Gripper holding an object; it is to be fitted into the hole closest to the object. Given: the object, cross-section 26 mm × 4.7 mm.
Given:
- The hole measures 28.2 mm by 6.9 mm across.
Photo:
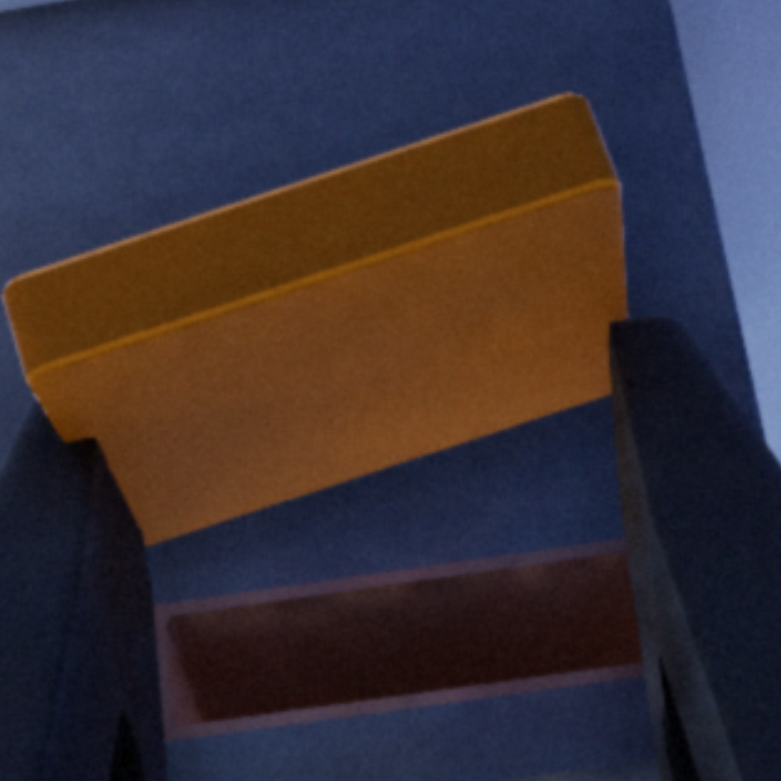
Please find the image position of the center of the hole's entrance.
(416, 636)

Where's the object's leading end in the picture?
(366, 429)

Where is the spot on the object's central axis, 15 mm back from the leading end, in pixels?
(333, 323)

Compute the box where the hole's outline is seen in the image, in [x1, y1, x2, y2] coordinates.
[164, 546, 679, 726]

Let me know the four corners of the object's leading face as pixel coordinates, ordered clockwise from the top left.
(105, 468), (601, 304), (634, 389), (130, 554)

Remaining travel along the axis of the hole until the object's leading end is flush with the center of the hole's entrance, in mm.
23.9 mm

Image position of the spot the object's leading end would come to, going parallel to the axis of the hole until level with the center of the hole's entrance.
(417, 643)

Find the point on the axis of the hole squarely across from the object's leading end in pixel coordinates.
(365, 421)

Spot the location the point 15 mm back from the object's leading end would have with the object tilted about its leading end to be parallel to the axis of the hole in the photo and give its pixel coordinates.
(327, 263)

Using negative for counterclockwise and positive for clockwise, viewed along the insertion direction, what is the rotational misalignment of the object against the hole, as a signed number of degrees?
-10.1°

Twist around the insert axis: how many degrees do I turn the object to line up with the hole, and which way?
10.1°, clockwise

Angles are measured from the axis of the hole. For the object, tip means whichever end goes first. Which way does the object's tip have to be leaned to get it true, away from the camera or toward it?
Toward

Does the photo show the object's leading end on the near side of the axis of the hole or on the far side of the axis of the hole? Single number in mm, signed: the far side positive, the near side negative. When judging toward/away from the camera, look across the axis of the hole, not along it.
-0.4

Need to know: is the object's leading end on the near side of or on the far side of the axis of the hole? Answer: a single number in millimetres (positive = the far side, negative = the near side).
-0.4

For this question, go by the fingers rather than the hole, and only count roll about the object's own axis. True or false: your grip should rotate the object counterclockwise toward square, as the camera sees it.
False

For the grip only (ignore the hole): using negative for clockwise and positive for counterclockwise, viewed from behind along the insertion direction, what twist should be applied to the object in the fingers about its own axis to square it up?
-11.6°
